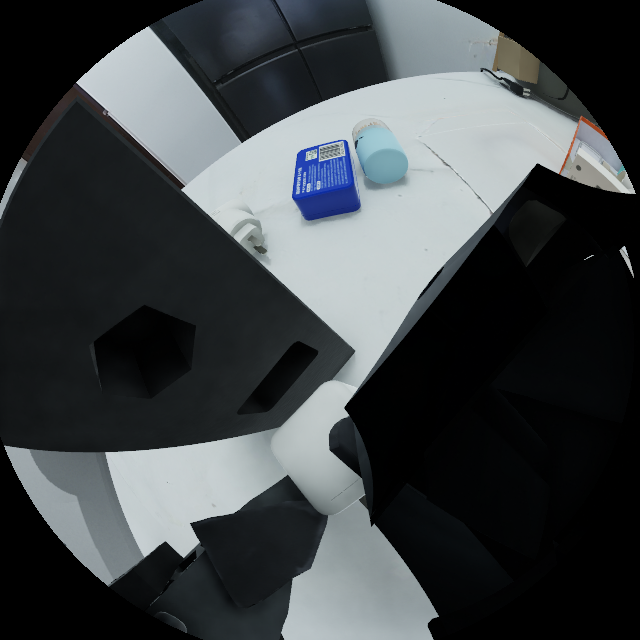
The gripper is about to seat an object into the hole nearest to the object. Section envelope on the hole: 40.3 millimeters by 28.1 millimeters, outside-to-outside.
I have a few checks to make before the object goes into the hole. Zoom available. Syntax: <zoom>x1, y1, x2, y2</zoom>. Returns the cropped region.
<zoom>200, 290, 370, 460</zoom>
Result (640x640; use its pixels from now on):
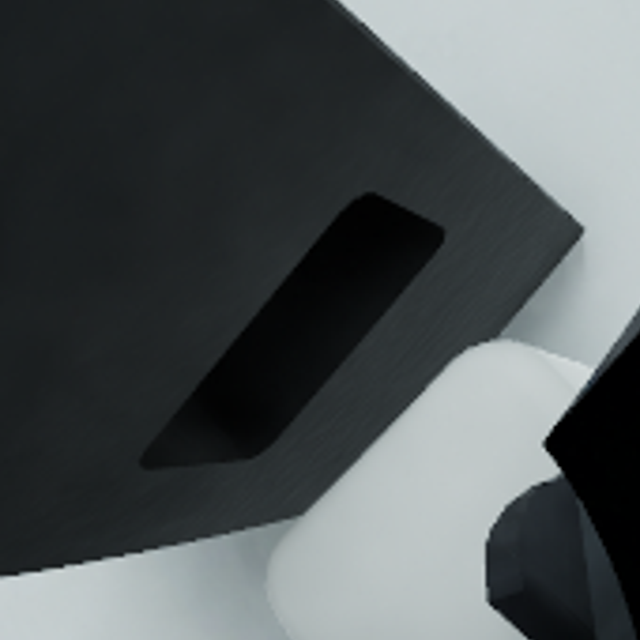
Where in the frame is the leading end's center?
(418, 456)
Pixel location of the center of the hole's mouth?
(301, 346)
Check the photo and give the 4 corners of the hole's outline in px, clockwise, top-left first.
(361, 186), (452, 232), (260, 458), (127, 471)
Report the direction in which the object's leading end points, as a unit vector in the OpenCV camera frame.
[-0.60, -0.55, 0.58]
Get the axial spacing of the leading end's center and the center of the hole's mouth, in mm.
18 mm
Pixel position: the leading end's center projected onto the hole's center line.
(412, 460)
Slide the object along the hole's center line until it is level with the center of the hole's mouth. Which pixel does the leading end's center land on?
(307, 343)
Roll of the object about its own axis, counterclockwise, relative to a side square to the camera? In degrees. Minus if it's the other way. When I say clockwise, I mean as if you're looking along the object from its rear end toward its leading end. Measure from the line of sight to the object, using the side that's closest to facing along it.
21
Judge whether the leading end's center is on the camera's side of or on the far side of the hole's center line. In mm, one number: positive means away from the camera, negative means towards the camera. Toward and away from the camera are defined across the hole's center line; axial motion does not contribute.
1
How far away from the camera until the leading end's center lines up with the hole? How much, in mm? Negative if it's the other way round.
-1
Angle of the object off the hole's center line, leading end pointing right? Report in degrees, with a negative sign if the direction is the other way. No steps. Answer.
6
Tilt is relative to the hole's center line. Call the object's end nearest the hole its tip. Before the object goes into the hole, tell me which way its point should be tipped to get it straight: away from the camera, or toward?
Toward
